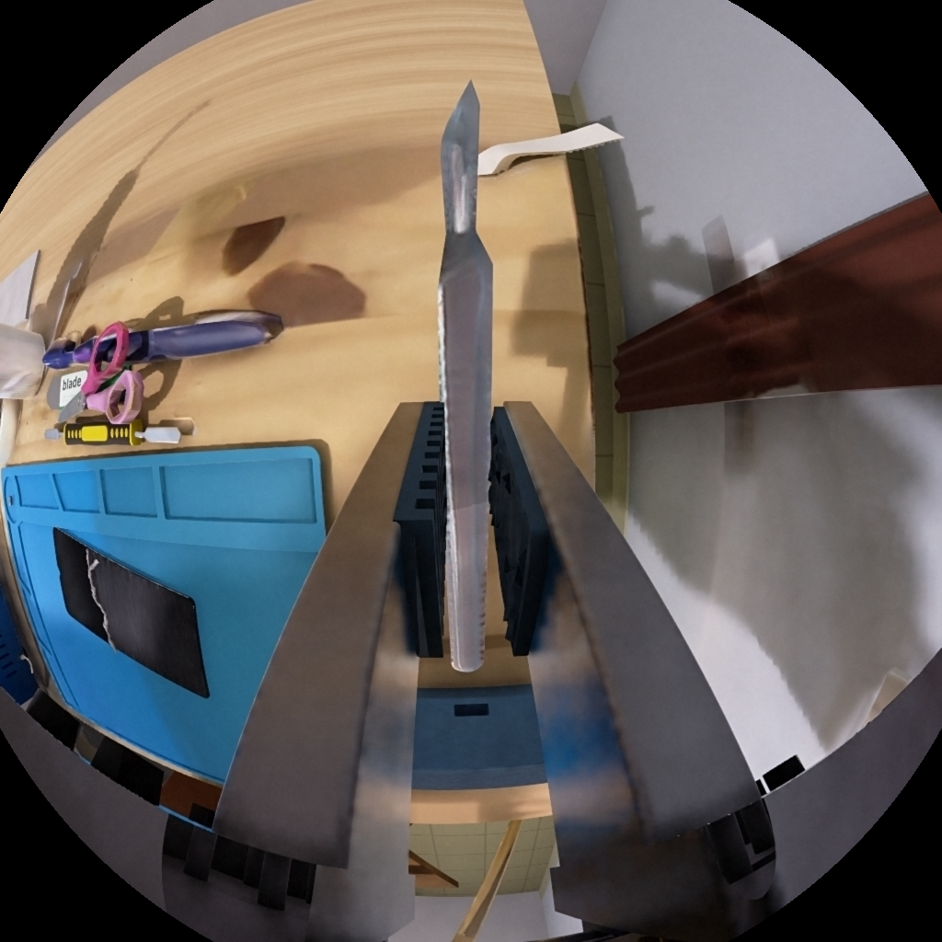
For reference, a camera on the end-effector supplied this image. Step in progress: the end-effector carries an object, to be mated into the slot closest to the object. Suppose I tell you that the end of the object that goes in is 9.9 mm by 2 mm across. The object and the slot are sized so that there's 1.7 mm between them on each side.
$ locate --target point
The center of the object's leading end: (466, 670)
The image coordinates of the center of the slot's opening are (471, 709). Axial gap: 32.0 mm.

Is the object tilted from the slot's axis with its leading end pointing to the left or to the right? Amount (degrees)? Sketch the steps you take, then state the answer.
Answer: Leading end at (466, 670)
50 mm back along its center line: (465, 541)
If it were straight, that would be at (464, 547)
The difference has a component of 0.7 px to the right
At about 4.37 px/mm, that's 0.7 / 4.37 = 0.2 mm
Its rear end leans asin(0.2 / 50) = 0° that way
So: 0°
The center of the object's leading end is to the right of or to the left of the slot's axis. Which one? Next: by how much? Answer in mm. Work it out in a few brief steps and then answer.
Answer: Leading end at (466, 670), slot at (471, 709)
Gap along the axis ≈ 32.0 mm
Pushed straight in, it lands at (467, 713)
Its miss has a component of 4.1 px to the left
Scale that way ≈ 2.66 px/mm
Offset = 4.1 / 2.66 = 1.5 mm
So: left, 1.5 mm
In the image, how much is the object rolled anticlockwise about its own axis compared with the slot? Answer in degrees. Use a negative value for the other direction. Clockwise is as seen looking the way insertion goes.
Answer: -1
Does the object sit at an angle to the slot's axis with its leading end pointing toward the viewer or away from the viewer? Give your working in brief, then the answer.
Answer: Leading end at (466, 670)
50 mm back along its center line: (465, 541)
If it were straight, that would be at (464, 547)
The difference has a component of 5.9 px away from the viewer
At about 2.62 px/mm, that's 5.9 / 2.62 = 2.3 mm
Its rear end leans asin(2.3 / 50) = 3° that way, so its leading end points toward the viewer
So: toward
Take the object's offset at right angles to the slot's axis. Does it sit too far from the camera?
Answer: No.
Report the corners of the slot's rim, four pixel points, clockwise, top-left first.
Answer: (453, 704), (488, 703), (489, 715), (453, 716)
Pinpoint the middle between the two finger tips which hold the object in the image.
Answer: (466, 456)
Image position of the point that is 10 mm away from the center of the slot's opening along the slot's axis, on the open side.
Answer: (471, 698)
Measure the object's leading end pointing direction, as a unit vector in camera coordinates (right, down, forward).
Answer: [0.00, 0.92, 0.39]
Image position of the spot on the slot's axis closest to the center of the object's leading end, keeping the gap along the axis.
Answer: (471, 665)
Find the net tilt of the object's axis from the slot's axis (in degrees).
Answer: 3°
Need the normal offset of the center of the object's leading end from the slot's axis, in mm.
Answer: 2.3 mm
